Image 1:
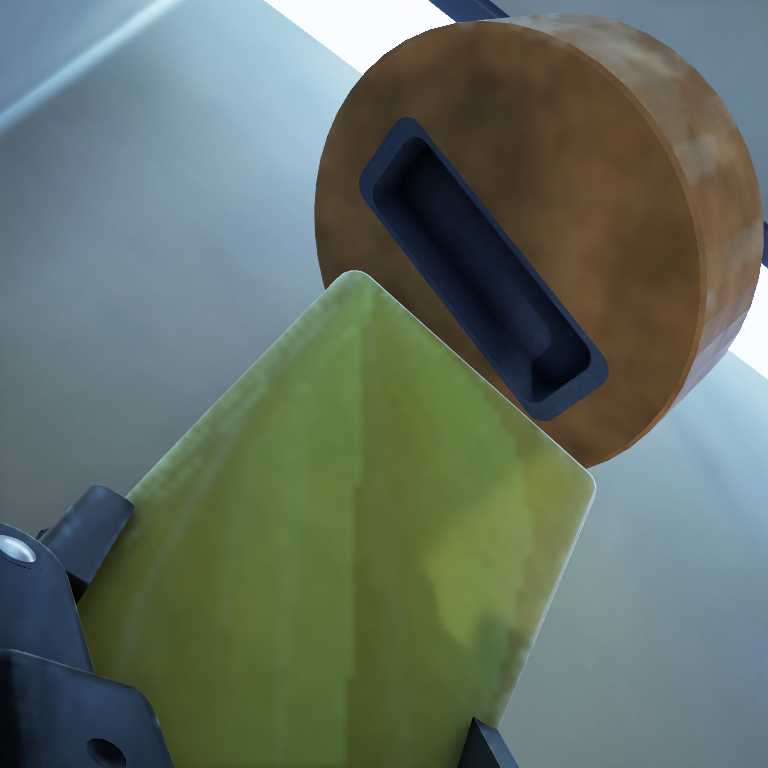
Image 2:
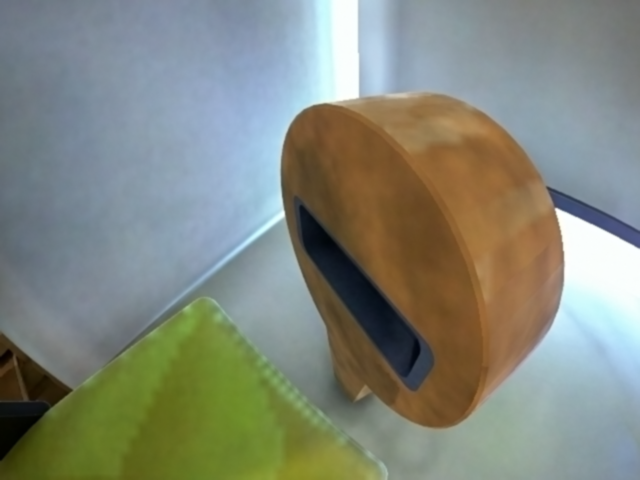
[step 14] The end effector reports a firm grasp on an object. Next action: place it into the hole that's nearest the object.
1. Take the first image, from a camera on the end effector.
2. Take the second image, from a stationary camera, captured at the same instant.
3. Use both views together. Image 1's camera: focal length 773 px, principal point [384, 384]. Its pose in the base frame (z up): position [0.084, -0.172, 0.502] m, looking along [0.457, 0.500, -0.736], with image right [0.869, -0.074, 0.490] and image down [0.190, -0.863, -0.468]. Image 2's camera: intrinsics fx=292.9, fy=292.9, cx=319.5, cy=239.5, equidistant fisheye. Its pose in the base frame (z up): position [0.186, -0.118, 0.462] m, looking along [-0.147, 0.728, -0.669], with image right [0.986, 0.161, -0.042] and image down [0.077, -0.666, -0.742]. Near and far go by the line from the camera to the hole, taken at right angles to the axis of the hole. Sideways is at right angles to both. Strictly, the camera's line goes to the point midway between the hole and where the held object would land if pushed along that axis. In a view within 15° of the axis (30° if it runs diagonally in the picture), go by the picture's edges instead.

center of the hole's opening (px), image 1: [474, 272]
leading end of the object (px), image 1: [455, 393]
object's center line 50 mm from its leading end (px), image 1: [333, 577]
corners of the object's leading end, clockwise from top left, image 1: [360, 260], [602, 477], [538, 510], [317, 315]
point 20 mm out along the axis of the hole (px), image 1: [423, 296]
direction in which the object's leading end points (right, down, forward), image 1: [0.47, -0.61, 0.64]
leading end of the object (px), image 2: [288, 384]
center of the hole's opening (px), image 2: [346, 282]
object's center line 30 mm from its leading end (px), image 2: [199, 455]
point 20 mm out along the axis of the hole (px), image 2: [289, 308]
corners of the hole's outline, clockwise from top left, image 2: [298, 200], [424, 345], [404, 382], [303, 247]
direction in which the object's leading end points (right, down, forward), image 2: [0.70, -0.52, 0.48]
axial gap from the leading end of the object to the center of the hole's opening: 30.4 mm
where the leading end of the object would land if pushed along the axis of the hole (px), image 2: [387, 333]
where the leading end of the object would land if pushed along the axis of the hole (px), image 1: [531, 344]
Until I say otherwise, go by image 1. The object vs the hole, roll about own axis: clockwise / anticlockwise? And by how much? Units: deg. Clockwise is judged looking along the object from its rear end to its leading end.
clockwise, 1.1°
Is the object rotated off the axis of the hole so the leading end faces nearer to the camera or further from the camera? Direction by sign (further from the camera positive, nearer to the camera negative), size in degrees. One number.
0.9
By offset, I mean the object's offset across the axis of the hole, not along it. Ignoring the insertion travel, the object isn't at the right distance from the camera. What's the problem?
It's too close to the camera.
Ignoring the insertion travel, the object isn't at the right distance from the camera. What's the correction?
Move it farther from the camera.
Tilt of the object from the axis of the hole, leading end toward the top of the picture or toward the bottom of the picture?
up
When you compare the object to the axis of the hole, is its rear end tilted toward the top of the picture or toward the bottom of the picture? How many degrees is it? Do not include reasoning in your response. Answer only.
down, 17.1°
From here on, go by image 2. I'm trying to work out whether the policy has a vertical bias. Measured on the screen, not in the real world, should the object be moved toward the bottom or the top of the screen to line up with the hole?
Top
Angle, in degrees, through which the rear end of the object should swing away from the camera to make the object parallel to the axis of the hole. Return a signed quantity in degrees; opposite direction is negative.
6.3
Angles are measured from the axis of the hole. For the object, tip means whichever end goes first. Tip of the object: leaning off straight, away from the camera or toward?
Away
